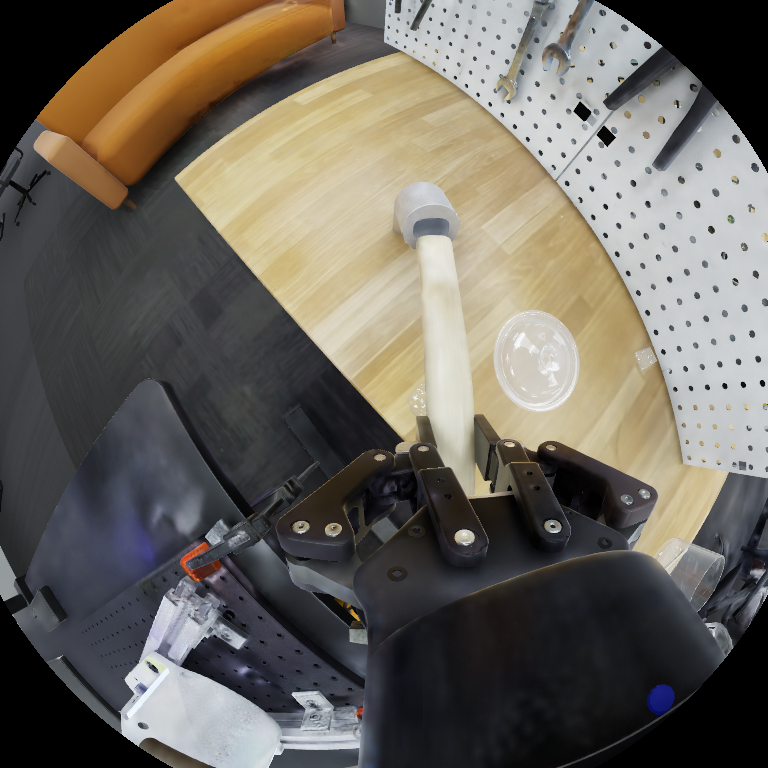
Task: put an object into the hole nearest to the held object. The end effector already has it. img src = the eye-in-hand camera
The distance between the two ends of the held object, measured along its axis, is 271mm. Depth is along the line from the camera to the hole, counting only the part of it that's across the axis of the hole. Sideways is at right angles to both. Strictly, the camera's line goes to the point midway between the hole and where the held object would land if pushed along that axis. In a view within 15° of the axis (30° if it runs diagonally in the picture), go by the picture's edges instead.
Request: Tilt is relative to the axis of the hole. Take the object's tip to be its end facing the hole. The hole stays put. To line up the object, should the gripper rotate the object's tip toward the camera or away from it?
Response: Rotate the tip 5° away from the camera.
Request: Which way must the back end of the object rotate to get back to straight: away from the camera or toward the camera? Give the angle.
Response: Toward the camera, 5°
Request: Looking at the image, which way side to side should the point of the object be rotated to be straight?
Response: Left
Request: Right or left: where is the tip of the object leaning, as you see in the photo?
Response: right
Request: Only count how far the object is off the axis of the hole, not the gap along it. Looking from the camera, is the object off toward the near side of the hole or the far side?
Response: Far side
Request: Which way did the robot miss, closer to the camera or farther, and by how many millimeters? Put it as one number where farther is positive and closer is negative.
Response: +11.7 mm
